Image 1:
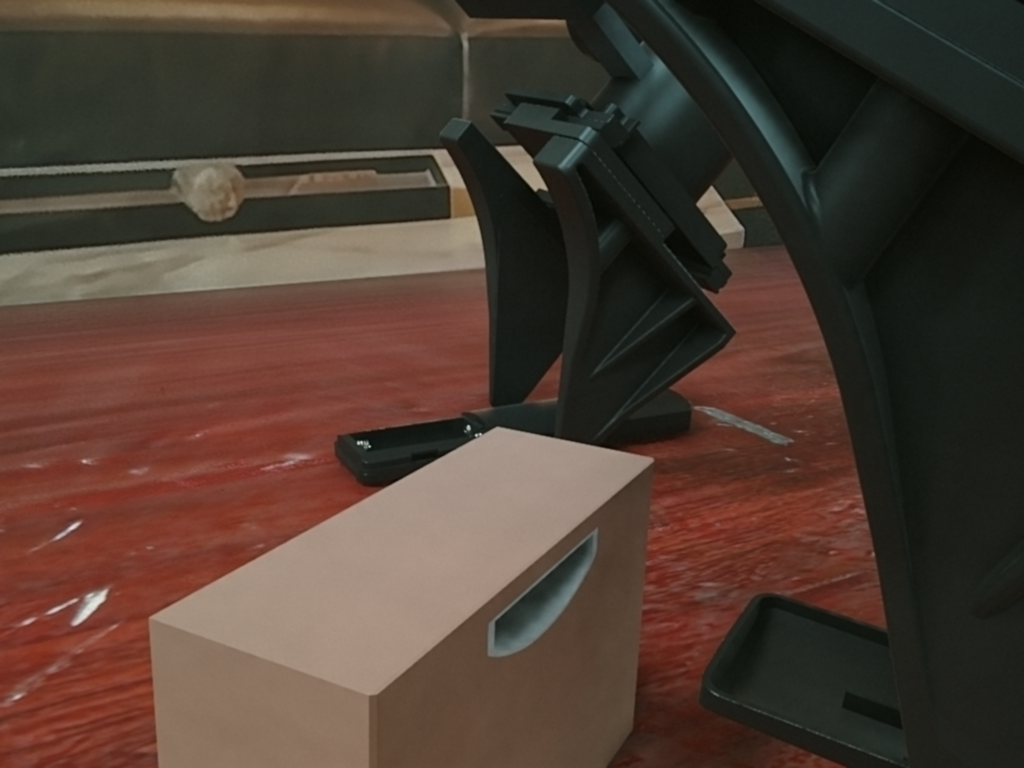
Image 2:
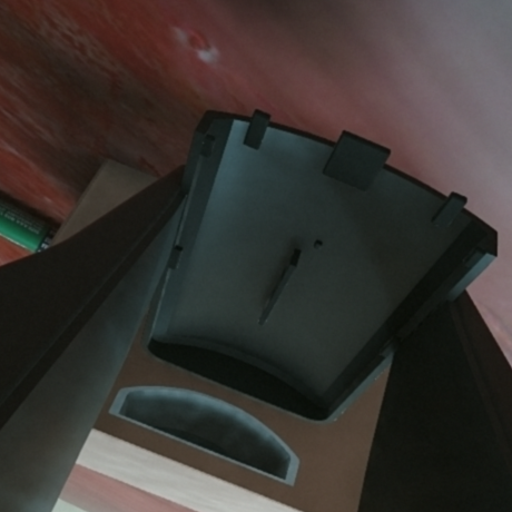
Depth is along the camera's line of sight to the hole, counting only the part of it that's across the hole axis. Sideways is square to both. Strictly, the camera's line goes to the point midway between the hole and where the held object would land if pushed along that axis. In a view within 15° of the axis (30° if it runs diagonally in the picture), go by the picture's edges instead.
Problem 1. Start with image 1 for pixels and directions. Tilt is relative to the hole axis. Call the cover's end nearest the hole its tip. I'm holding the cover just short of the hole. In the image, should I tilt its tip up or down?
Down
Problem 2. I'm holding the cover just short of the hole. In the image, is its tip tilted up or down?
Up
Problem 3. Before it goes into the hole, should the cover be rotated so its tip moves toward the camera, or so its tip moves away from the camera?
It should be rotated so its tip moves away from the camera.
